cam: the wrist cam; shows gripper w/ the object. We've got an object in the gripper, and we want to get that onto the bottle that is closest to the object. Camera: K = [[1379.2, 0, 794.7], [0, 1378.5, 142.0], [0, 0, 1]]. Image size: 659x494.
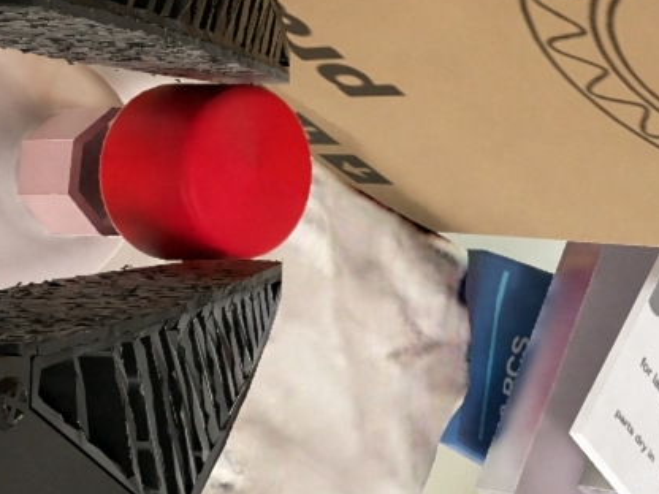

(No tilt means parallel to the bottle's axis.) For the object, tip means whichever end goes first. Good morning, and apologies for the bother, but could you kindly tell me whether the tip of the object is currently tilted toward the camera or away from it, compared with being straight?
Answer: Toward
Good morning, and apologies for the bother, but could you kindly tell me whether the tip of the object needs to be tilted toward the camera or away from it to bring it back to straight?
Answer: Away
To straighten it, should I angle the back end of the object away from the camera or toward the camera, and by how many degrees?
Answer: Toward the camera, 9 degrees
